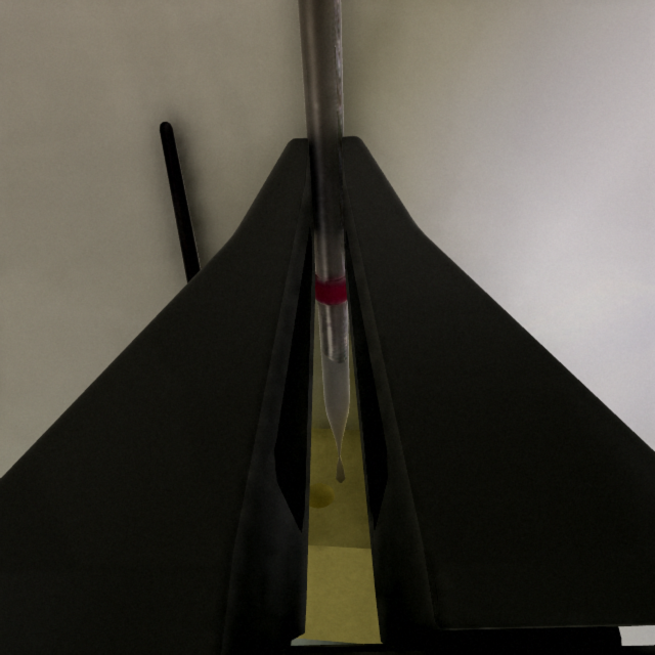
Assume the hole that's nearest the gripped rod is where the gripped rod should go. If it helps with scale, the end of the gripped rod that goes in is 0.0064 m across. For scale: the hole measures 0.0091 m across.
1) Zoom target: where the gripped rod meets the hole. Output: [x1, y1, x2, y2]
[270, 390, 410, 530]
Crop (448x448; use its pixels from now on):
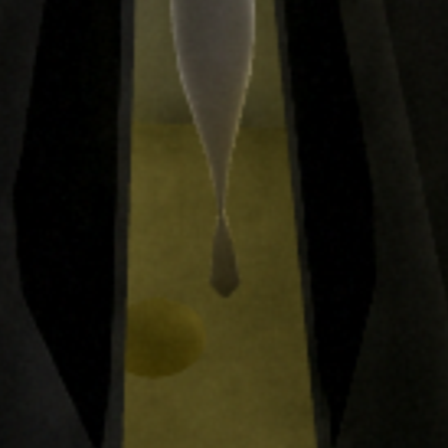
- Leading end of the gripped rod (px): [225, 295]
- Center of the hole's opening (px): [156, 337]
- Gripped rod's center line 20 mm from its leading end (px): [218, 156]
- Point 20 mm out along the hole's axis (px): [145, 175]
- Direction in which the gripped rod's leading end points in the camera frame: [0.04, 0.77, 0.64]
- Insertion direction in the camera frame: [0.04, 0.85, 0.53]
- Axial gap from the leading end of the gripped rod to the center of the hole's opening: 2 mm
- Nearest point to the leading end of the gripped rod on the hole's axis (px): [155, 321]
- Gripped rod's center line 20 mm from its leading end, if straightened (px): [219, 131]
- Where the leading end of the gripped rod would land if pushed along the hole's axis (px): [225, 311]
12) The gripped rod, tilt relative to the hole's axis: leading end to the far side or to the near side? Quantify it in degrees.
8° to the far side
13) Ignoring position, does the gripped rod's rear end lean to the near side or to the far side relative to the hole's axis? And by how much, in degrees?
8° to the near side
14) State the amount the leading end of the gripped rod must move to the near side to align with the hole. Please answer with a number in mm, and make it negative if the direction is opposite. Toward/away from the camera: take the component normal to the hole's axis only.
3
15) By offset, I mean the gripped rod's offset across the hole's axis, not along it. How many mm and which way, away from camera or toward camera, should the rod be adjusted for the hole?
3 mm toward the camera.
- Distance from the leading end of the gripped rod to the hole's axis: 7 mm
